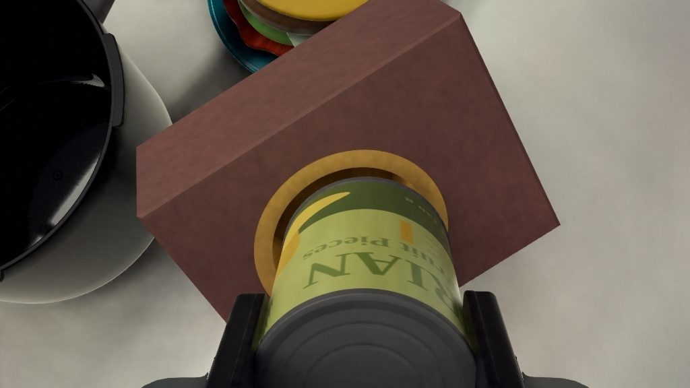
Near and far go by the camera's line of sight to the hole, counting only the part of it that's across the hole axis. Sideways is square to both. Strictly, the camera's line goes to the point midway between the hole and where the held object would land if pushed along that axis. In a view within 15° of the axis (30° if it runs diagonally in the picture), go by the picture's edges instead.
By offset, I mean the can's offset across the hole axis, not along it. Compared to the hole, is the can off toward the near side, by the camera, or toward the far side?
Toward the near side, 2.0 mm.
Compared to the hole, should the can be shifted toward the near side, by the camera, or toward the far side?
Toward the far side, 2.0 mm.
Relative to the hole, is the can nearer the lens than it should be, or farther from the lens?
Nearer
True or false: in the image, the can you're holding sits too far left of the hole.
False
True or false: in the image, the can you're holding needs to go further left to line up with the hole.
True
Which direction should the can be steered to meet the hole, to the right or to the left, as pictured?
It should be steered to the left.
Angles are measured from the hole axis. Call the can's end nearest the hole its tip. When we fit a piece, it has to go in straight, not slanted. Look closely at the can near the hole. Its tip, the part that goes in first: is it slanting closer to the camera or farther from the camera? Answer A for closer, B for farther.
B
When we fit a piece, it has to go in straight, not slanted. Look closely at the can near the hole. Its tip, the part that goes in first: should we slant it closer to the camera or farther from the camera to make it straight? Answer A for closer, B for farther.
A
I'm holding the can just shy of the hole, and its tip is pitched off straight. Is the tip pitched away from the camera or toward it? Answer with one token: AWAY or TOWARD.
AWAY
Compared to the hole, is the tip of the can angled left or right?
Right.
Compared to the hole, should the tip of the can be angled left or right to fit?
Left.
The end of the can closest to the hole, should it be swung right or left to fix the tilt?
It should be swung left.
